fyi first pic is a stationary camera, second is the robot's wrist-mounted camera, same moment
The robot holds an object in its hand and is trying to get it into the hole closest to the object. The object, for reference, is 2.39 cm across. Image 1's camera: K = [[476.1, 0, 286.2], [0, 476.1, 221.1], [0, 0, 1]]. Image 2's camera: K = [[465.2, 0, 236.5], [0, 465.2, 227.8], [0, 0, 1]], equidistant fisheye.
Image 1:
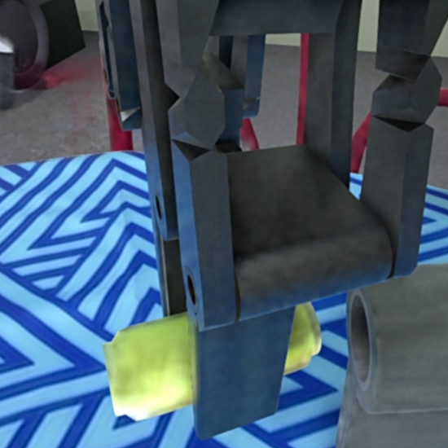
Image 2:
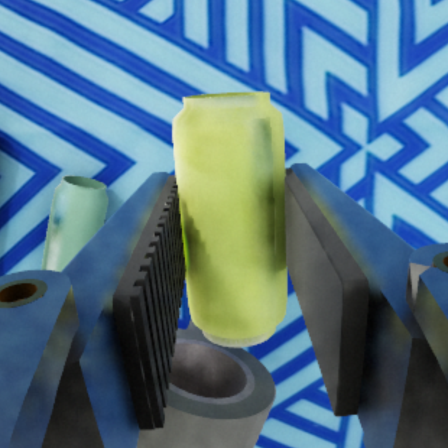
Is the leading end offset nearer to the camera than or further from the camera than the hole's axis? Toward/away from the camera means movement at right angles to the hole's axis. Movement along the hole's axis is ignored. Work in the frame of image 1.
further
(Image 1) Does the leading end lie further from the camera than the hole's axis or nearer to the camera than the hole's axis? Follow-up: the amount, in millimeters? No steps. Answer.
further, 3.4 mm
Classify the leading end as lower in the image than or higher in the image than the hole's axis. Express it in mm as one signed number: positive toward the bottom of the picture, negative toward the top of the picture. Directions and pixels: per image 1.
-4.7
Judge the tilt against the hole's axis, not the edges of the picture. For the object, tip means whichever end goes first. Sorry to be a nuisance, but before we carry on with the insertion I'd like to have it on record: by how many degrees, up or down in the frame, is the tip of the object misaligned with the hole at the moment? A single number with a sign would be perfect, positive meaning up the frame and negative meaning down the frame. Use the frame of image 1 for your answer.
+12°
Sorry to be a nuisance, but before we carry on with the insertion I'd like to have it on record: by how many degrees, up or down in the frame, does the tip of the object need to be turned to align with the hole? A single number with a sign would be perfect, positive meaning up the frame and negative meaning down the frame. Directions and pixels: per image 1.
-12°
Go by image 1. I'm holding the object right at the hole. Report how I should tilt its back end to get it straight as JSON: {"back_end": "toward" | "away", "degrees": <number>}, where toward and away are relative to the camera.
{"back_end": "away", "degrees": 16}
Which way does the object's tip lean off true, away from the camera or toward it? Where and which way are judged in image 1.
Away
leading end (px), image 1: (306, 323)
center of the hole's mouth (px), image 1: (359, 337)
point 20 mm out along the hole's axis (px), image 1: (290, 340)
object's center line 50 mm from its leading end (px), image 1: (133, 372)
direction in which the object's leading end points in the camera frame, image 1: [0.91, -0.17, 0.38]
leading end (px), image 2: (239, 327)
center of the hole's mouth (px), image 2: (201, 368)
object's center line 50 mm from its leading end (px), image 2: (227, 122)
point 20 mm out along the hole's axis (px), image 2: (222, 302)
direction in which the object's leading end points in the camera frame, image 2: [0.05, 0.94, 0.33]
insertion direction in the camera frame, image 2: [-0.29, 0.93, 0.24]
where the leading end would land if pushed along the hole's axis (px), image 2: (222, 374)
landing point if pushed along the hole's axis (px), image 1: (355, 321)
